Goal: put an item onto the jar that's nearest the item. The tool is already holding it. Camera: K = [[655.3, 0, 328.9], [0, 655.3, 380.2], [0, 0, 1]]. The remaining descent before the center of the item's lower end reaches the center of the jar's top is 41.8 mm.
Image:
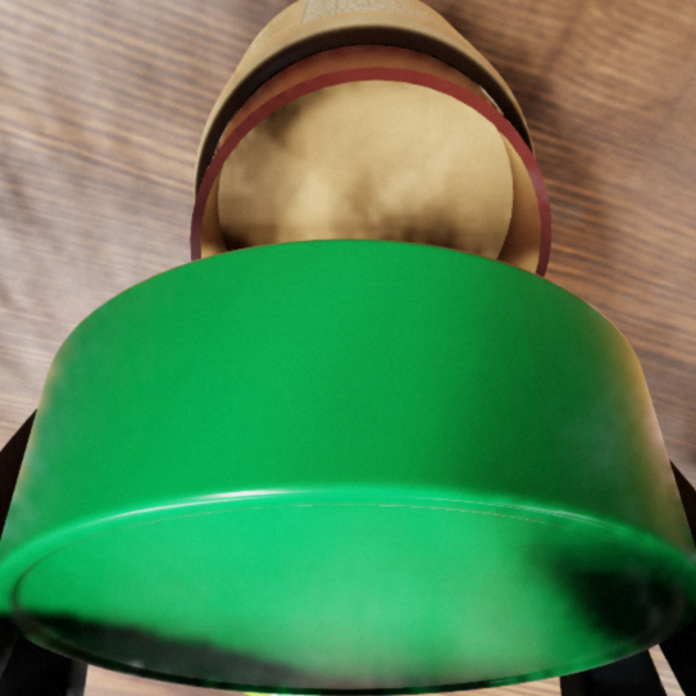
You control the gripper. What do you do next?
Swing the item's rear end 19 deg to the near side, pivoting on its leading end. Move the item 5.4 mm right and 3.6 mm to the near side. Then push it straight on.
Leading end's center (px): [342, 449]
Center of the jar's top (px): [369, 261]
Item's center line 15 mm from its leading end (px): [343, 576]
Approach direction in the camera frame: [0.00, -0.58, 0.81]
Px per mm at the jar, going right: 6.1
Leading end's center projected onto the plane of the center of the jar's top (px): [338, 284]
